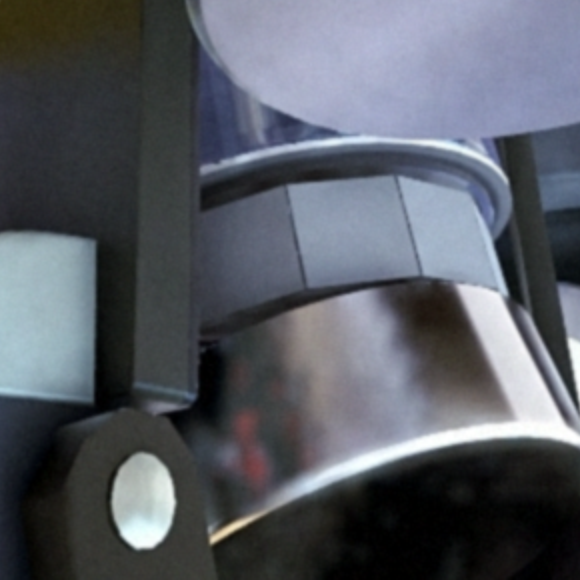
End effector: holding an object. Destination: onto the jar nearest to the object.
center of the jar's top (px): (313, 367)
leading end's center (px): (306, 428)
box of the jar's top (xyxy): [104, 278, 516, 441]
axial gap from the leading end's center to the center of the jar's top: 4.7 mm
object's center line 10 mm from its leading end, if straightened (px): (331, 556)
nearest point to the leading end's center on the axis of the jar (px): (324, 422)
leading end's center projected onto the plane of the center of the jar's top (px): (296, 373)
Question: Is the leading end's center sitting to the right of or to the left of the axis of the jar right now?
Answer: left
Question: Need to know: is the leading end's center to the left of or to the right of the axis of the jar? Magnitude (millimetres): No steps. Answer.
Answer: left, 1.6 mm
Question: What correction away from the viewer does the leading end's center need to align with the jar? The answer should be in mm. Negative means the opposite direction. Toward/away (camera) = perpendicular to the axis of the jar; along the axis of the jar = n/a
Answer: -0.4
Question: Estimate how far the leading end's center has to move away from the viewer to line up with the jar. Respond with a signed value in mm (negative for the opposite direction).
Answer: -0.4
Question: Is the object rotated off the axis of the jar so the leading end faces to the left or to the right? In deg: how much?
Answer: left, 7.7°
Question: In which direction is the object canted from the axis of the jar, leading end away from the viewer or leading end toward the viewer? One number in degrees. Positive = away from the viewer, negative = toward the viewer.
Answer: 7.0
